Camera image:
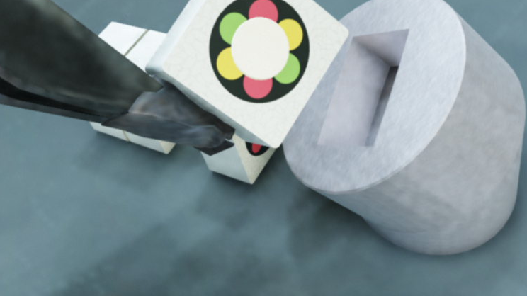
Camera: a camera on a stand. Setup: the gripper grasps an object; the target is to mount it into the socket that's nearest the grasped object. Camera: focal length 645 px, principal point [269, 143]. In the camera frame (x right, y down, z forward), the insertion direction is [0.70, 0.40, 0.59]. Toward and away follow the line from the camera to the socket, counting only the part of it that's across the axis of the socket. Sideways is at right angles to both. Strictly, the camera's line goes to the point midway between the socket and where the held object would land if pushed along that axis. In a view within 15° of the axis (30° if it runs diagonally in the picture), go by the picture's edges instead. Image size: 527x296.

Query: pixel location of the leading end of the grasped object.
[297, 89]
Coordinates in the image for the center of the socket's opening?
[362, 87]
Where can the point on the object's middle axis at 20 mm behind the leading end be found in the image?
[242, 48]
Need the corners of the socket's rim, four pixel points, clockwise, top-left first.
[352, 36], [410, 28], [374, 146], [316, 144]
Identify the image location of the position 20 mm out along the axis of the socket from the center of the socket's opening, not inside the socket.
[323, 58]
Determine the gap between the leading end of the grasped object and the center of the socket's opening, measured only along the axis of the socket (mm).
33.4
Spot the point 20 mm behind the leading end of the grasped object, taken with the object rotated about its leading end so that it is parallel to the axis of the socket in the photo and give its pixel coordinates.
[246, 55]
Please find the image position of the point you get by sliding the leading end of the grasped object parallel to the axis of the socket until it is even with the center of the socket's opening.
[369, 138]
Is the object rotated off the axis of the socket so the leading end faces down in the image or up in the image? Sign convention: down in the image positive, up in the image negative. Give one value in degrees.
2
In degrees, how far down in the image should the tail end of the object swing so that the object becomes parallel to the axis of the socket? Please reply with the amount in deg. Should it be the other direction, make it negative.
2
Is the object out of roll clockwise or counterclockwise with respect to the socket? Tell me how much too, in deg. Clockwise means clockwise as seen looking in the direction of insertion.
11° clockwise
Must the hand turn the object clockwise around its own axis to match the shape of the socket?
No
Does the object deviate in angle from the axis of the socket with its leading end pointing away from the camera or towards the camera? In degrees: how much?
16° towards
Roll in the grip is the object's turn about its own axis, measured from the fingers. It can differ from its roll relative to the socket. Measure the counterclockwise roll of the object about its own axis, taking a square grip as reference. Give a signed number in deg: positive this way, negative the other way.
-11
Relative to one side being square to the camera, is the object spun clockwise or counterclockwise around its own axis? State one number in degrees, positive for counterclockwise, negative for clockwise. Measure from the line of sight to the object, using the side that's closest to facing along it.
14
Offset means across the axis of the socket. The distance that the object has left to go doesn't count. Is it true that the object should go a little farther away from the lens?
Yes
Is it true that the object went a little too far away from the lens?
No
